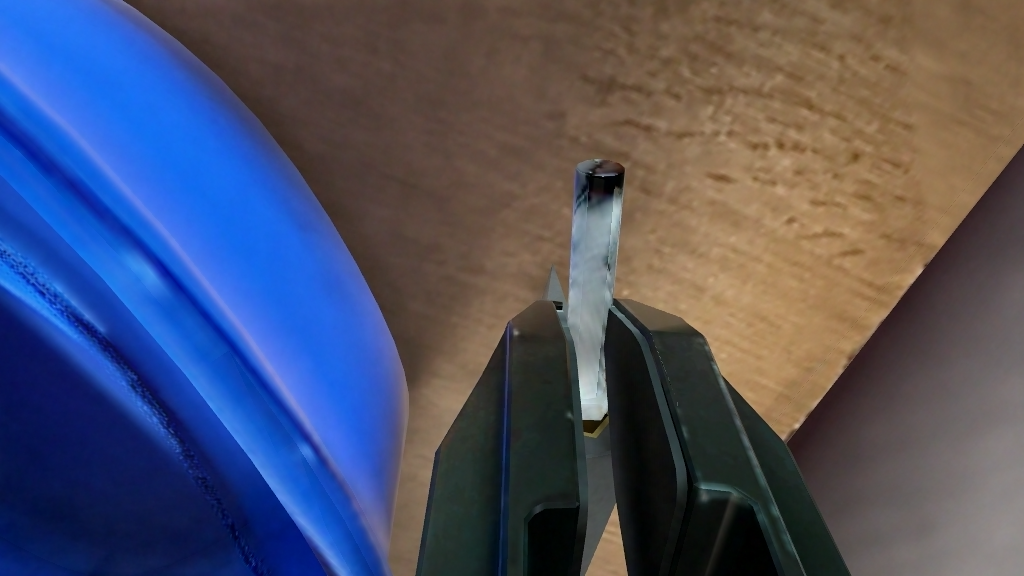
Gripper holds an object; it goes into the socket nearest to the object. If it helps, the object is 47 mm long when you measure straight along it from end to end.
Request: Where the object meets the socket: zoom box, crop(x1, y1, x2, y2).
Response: crop(440, 160, 790, 510)
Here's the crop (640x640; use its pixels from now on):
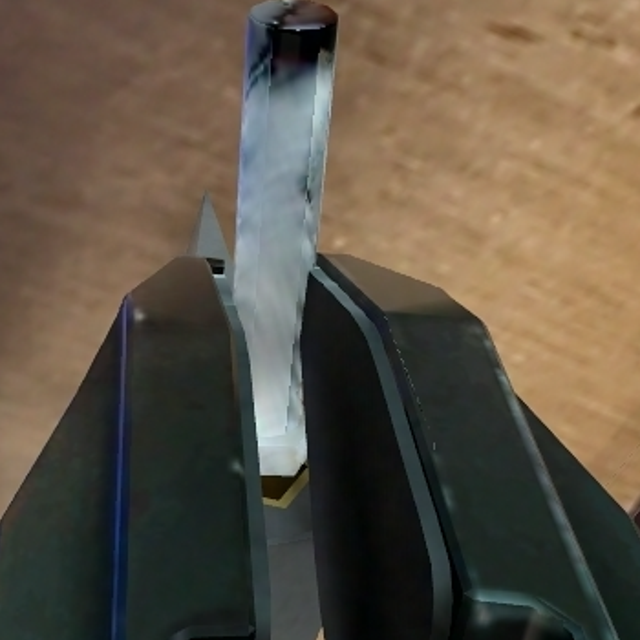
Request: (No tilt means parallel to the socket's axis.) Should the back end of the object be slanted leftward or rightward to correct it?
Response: It should be slanted rightward.
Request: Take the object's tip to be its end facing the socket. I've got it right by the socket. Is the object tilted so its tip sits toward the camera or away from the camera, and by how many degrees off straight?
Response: Tip away from the camera, 11°
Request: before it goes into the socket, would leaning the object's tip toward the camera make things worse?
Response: no
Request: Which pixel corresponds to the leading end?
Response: (261,443)
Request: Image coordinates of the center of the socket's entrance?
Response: (236,450)
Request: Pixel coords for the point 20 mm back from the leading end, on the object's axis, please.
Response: (273,282)
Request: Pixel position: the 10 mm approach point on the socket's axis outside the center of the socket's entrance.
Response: (264,370)
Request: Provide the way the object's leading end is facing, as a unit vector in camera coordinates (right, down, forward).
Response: [0.00, 0.86, 0.52]
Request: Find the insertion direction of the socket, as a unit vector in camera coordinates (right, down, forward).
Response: [-0.25, 0.88, 0.40]
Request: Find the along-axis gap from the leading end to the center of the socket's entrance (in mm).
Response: 1.8
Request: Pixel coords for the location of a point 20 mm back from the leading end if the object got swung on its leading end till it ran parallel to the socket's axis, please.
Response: (322,276)
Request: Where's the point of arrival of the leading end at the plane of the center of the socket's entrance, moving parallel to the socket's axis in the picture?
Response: (256,457)
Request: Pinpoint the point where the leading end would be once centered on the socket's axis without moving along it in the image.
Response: (241,437)
